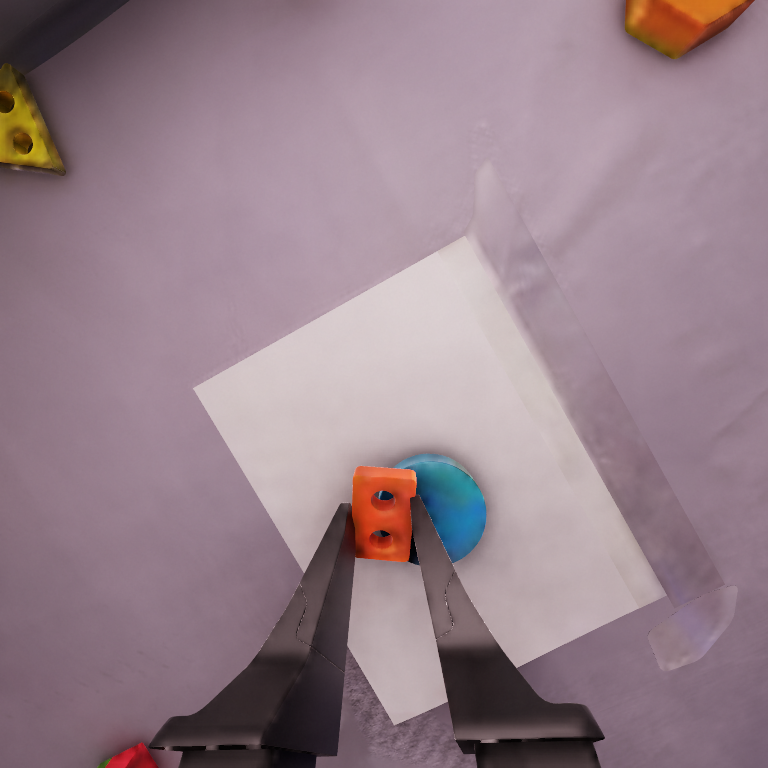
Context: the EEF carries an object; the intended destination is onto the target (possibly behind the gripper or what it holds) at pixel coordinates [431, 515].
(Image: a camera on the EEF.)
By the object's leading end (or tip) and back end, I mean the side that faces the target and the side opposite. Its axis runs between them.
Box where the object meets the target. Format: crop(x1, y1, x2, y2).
crop(250, 330, 550, 630)
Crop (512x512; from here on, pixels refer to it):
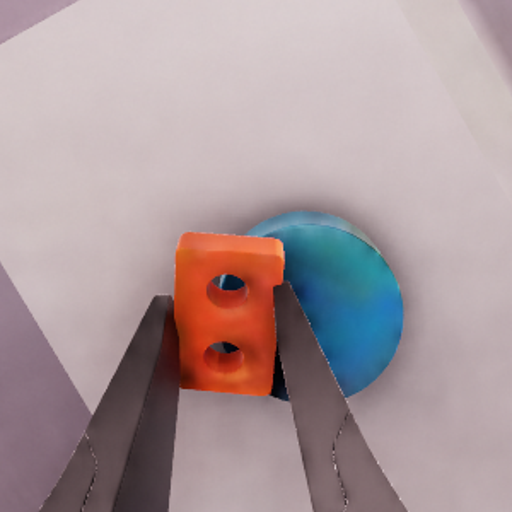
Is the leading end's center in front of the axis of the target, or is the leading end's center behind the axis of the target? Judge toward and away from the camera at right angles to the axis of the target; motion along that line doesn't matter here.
In front
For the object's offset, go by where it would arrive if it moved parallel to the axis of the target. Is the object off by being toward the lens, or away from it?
Toward the lens, 9 mm.
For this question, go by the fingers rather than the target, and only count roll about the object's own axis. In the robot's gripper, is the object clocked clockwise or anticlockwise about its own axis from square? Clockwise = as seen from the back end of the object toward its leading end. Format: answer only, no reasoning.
Clockwise
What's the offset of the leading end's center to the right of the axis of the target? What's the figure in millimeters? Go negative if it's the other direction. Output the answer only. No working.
-22
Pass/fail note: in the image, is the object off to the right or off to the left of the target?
Off to the left
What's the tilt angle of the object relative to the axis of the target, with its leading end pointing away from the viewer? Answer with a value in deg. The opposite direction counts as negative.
-15
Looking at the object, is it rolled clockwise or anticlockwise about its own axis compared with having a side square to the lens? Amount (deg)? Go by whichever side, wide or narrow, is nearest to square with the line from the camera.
Anticlockwise, 2 degrees
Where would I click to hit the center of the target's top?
(310, 316)
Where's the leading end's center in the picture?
(227, 306)
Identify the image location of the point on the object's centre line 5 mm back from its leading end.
(225, 320)
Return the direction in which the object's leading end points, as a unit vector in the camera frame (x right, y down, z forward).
[0.06, -0.32, 0.94]
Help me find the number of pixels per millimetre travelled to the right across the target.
3.6
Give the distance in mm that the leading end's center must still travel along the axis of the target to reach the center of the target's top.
10 mm
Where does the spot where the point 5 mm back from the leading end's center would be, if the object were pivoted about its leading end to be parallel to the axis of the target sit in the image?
(226, 315)
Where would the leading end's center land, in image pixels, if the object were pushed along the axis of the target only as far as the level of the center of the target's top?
(228, 290)
